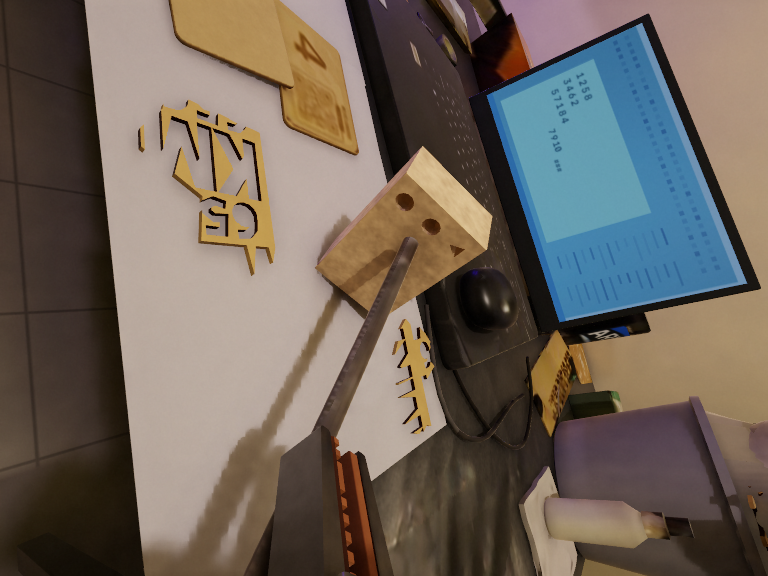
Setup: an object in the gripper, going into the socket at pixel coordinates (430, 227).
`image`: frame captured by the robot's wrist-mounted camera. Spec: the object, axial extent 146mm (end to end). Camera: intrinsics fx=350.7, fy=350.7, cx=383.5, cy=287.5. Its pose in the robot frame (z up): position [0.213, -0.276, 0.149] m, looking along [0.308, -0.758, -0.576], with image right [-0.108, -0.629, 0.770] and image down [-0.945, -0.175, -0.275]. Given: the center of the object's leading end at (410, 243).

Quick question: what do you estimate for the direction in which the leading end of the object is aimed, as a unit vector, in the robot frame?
[0.83, -0.54, 0.12]
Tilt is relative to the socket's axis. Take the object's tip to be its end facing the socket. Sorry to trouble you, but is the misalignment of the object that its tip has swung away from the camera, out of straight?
No
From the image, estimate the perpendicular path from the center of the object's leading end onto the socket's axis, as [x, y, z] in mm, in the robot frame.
[0.9, 1.2, 11.3]
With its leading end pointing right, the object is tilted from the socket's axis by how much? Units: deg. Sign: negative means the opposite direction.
1
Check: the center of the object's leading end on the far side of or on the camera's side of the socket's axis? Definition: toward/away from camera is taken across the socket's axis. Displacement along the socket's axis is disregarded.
far side
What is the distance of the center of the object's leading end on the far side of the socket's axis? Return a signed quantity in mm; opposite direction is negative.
9.8
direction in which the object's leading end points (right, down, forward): [0.34, -0.73, 0.60]
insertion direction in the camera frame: [0.30, -0.64, 0.71]
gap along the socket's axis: 4.2 mm
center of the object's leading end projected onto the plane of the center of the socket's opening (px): (412, 238)
